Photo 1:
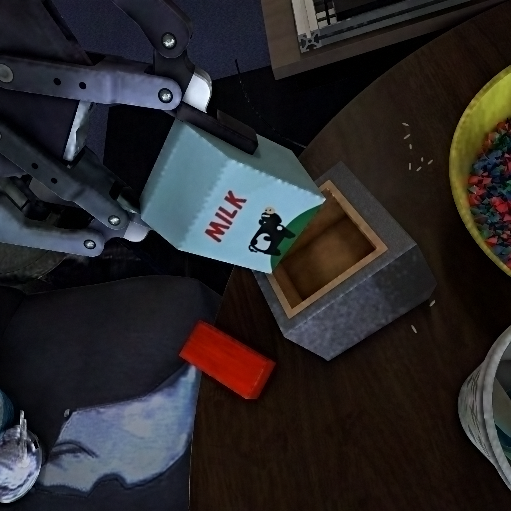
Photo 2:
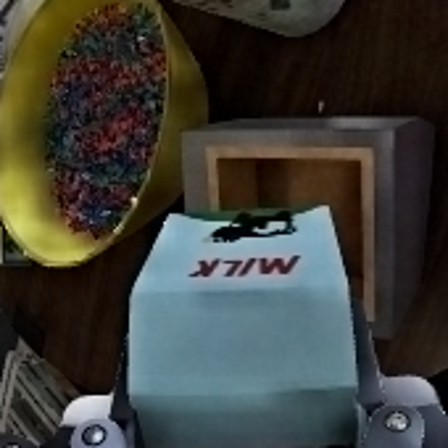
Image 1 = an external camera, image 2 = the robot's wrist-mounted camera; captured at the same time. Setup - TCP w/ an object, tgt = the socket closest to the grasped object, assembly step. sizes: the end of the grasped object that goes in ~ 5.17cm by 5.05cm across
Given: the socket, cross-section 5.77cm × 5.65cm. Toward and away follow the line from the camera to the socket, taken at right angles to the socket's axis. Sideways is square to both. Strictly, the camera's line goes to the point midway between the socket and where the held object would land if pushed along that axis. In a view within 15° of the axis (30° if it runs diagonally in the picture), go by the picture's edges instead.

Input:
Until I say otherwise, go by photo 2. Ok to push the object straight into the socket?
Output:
No. Swing the object's back end 23° to the left and 7° toward the top of the picture, pivoting on its leading end. Shift the object 9 mm toward the top of the picture. Then push it straight in.
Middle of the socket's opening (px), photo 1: (310, 245)
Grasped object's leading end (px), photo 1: (281, 210)
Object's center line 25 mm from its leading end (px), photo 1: (243, 196)
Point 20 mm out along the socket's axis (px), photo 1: (294, 229)
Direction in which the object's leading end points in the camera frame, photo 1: [0.83, 0.23, 0.51]
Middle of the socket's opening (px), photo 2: (288, 233)
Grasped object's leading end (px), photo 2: (254, 280)
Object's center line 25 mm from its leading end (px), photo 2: (251, 318)
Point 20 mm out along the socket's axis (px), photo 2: (266, 248)
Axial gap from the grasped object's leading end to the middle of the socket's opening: 30 mm
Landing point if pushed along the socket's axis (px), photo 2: (287, 254)
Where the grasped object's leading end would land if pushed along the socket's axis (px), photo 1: (304, 235)
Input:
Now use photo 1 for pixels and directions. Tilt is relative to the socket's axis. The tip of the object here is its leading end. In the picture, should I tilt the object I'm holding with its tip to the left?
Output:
Yes
